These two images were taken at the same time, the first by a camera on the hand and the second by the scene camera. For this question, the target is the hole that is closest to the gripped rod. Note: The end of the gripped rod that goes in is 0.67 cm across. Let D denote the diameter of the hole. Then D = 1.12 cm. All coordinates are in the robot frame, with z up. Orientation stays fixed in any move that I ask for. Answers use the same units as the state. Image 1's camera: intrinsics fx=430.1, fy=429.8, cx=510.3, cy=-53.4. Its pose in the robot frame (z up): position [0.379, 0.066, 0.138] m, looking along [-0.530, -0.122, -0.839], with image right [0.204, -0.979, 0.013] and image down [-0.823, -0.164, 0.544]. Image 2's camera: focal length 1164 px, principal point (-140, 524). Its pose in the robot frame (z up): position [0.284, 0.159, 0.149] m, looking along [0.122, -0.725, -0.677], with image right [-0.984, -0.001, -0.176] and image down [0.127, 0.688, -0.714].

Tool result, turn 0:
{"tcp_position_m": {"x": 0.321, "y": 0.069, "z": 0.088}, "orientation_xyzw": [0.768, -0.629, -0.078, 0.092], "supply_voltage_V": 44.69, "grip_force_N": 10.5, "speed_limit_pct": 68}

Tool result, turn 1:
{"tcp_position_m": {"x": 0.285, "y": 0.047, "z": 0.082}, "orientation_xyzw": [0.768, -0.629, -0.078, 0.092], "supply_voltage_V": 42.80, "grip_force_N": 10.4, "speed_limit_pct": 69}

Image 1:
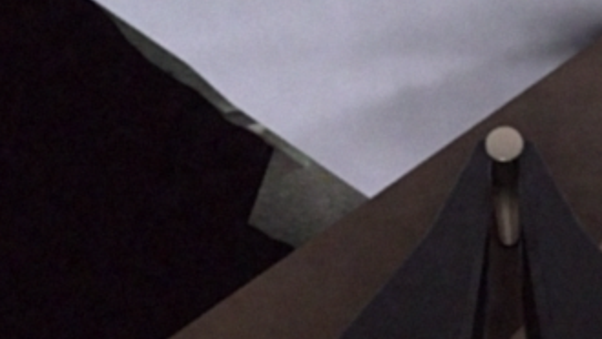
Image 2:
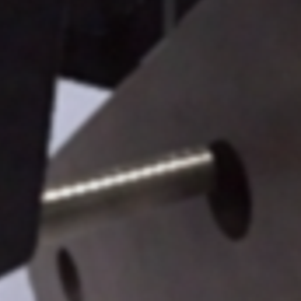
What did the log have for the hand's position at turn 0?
{"x": 0.321, "y": 0.069, "z": 0.088}
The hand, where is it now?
{"x": 0.285, "y": 0.047, "z": 0.082}
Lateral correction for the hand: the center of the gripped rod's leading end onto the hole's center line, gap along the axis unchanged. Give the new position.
{"x": 0.285, "y": 0.047, "z": 0.079}
